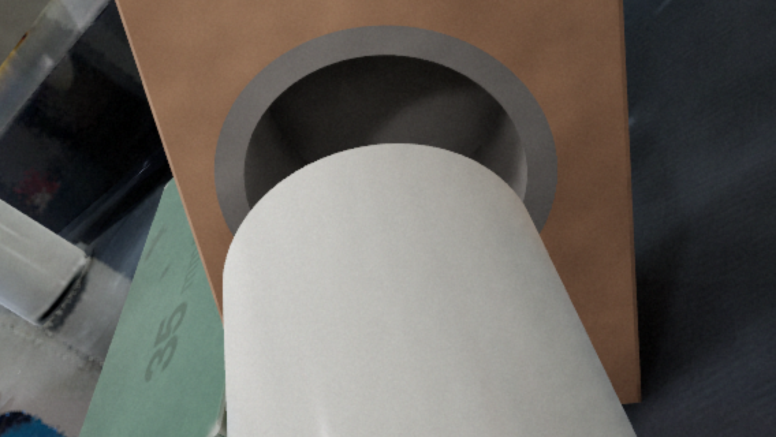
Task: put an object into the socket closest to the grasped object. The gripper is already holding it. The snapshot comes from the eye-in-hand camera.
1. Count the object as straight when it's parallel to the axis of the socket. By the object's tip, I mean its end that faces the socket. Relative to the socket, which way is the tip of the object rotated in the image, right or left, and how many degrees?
Left, 9 degrees

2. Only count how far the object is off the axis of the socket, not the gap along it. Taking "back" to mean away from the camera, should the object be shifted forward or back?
back

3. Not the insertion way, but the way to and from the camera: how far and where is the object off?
0.7 mm too close to the camera
